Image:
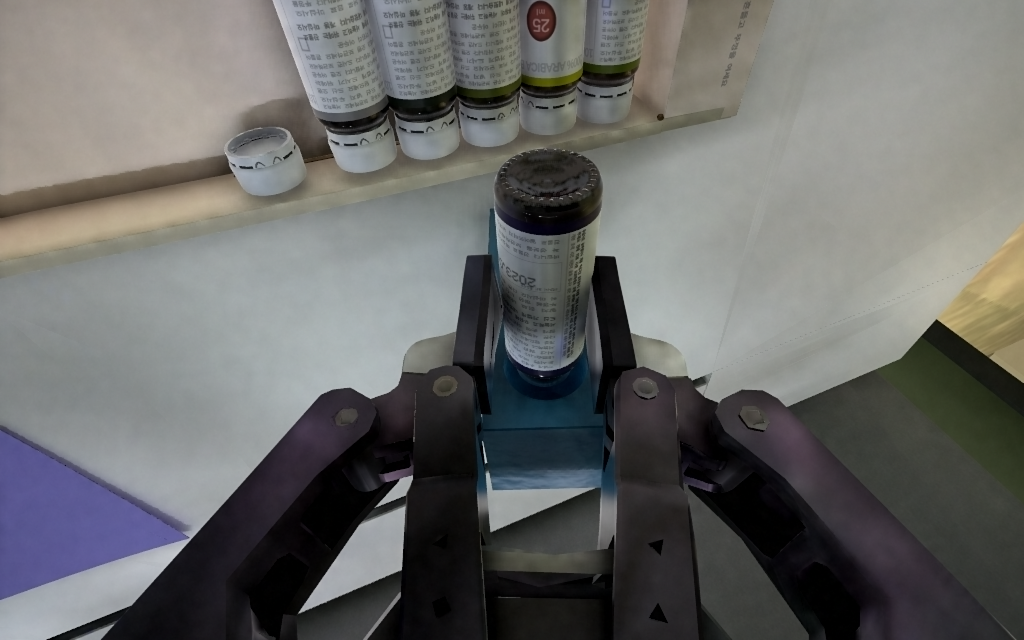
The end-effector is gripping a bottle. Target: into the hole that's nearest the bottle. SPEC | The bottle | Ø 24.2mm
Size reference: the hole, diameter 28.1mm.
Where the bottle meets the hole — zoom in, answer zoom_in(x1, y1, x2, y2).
zoom_in(270, 90, 710, 530)
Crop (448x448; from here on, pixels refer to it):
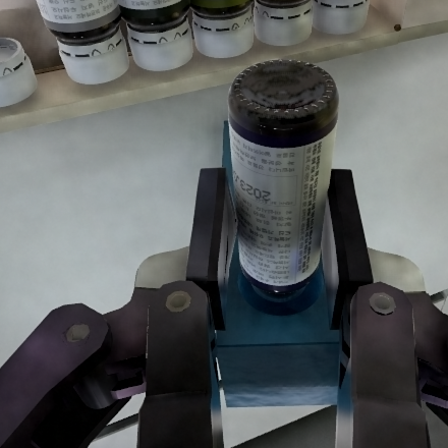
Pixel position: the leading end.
(278, 278)
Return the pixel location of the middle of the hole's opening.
(280, 279)
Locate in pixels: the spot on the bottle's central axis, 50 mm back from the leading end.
(281, 158)
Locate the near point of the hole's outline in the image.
(280, 315)
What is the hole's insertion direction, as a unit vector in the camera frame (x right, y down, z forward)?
[0.05, 0.66, 0.75]
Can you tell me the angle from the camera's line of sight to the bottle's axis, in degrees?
35°
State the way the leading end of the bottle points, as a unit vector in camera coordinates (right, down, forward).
[0.04, 0.65, 0.76]
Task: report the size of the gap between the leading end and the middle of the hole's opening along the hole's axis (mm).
3 mm
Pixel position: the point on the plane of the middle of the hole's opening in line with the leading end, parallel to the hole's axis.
(278, 283)
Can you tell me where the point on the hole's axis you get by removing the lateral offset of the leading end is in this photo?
(280, 273)
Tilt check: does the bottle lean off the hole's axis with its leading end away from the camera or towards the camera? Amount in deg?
away, 1°
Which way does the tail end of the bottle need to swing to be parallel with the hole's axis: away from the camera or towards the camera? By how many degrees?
away, 1°
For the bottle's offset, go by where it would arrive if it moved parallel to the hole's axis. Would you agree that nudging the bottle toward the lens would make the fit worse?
Yes
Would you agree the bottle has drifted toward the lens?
Yes
